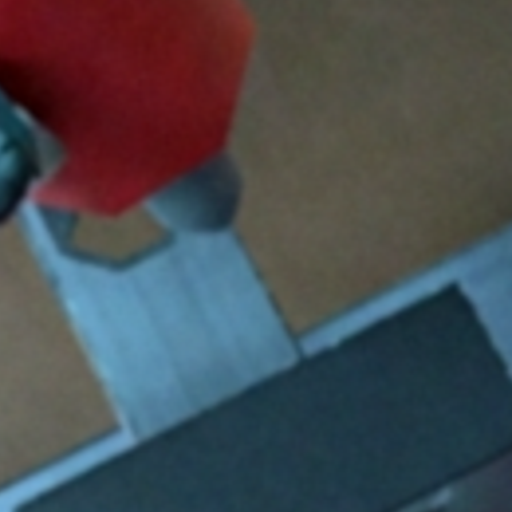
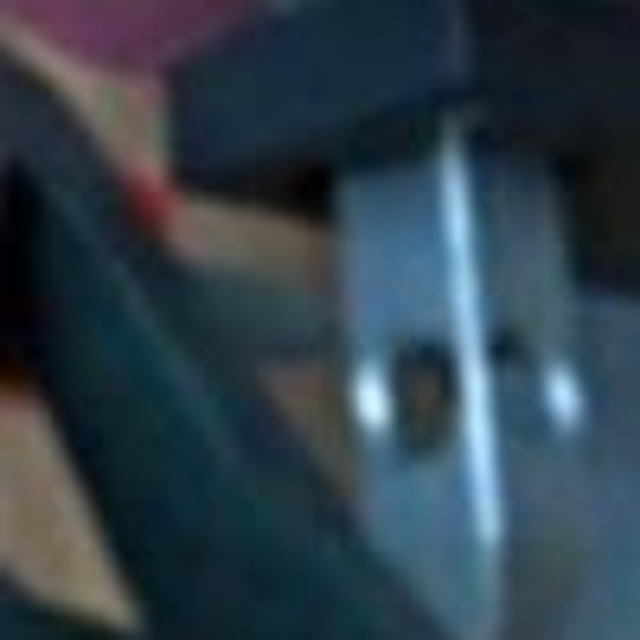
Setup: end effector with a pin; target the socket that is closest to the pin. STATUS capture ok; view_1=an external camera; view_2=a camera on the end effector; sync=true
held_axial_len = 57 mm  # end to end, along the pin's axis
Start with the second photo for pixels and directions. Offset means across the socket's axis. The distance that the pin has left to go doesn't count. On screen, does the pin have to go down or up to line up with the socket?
Down

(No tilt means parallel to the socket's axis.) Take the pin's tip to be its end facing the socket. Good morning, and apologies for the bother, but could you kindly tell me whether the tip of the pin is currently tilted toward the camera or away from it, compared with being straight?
Away

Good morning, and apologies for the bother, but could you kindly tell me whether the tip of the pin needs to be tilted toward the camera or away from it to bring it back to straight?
Toward

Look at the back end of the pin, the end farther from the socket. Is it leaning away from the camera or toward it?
Toward it

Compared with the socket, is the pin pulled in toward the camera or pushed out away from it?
Pushed out

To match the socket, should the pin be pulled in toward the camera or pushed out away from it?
Pulled in
